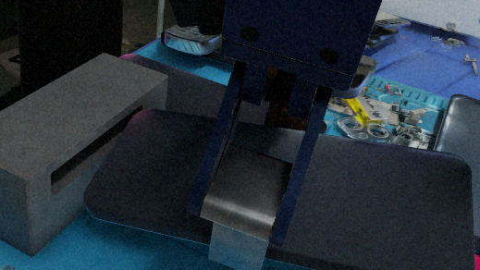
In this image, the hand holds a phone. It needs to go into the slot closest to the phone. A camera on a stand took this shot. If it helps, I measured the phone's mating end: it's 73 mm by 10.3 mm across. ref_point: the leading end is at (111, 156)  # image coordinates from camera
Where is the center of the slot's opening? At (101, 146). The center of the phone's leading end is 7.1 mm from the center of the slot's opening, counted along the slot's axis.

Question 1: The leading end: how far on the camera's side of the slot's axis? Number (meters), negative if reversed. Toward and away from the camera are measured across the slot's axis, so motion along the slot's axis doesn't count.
-0.001
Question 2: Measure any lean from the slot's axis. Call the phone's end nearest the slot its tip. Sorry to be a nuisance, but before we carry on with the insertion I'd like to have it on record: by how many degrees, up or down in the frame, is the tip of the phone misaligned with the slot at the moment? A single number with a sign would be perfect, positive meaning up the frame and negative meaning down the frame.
-12°
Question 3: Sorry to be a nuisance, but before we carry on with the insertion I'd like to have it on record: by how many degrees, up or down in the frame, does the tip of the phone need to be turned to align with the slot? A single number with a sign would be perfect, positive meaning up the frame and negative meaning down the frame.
+12°
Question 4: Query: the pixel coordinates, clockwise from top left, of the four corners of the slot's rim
(50, 173), (142, 103), (141, 125), (51, 198)
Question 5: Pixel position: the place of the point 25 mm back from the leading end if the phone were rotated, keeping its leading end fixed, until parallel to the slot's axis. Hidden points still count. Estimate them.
(152, 174)
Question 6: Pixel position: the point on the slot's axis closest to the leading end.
(112, 151)
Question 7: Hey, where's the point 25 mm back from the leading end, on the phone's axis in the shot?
(155, 165)
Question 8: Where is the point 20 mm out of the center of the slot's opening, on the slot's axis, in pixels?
(133, 160)
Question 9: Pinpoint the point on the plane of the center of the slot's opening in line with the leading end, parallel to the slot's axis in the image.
(100, 151)
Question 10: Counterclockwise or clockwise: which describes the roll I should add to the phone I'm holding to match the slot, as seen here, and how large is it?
Clockwise, 12°.
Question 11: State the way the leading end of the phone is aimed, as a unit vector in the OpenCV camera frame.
[-0.93, -0.13, 0.34]
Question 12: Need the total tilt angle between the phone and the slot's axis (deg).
12
